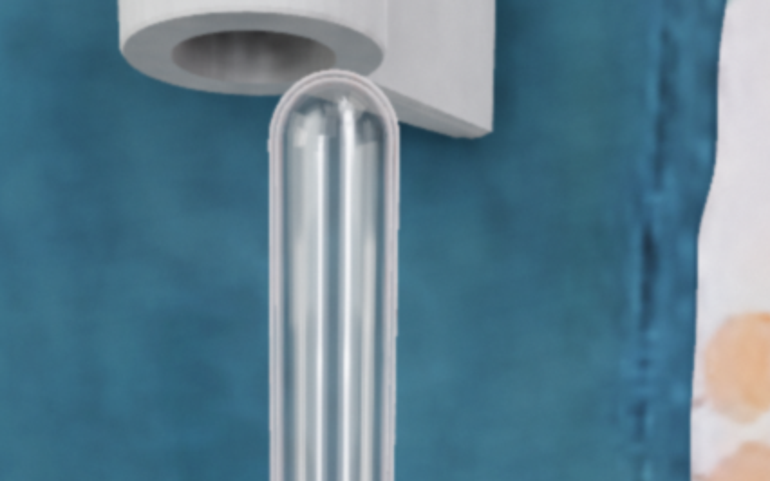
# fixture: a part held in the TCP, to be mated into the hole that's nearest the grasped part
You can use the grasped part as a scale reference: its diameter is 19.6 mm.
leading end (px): (334, 72)
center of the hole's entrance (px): (254, 59)
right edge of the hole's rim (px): (336, 60)
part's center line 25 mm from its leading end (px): (333, 244)
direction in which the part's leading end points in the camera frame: [0.00, -0.99, -0.16]
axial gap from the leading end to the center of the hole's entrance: 1 mm
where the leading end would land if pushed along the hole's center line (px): (334, 62)
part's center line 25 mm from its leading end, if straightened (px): (334, 244)

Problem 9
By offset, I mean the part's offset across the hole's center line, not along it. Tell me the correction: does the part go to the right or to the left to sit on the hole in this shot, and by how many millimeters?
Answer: To the left, 12 millimeters

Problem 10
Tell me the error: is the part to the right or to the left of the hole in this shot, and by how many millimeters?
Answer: To the right, 12 millimeters

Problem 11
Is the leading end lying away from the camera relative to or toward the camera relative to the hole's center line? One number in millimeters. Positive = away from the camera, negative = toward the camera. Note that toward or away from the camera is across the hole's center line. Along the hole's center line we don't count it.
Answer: 1

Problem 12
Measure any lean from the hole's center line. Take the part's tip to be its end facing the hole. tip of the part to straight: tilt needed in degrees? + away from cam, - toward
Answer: +2°

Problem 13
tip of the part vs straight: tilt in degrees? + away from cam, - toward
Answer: -2°
